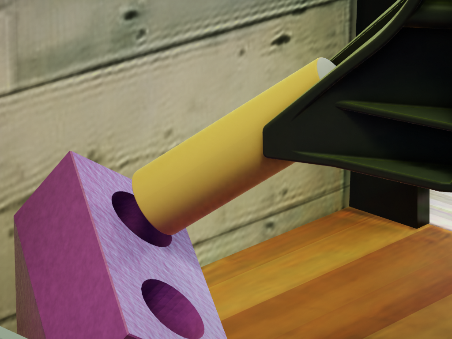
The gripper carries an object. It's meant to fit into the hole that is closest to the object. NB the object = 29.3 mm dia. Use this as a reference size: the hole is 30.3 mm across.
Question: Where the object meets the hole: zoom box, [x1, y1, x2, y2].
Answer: [70, 50, 350, 330]
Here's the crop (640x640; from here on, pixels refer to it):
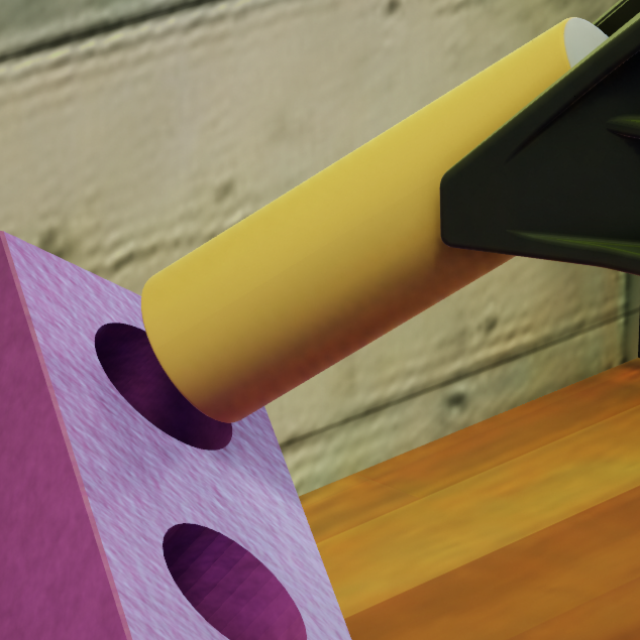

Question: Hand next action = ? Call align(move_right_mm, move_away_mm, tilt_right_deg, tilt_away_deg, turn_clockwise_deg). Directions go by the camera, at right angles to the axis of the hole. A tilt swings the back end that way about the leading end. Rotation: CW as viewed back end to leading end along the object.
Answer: align(0.3, 1.5, -15, 4, 0)

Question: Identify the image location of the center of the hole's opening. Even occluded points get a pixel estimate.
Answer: (163, 385)

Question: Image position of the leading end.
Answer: (194, 349)

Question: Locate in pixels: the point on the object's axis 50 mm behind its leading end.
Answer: (421, 211)

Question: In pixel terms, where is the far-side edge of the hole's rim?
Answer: (187, 359)

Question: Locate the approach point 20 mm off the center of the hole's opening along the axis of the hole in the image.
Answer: (234, 307)

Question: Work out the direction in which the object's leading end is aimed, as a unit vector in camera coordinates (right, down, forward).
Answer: [-0.78, 0.47, 0.40]

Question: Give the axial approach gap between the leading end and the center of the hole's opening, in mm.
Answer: 9.7 mm

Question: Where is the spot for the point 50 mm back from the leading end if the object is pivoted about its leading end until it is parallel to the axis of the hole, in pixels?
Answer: (375, 148)

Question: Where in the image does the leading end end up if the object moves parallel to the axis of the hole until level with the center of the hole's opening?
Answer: (160, 387)

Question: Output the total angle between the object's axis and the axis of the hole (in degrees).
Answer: 15°
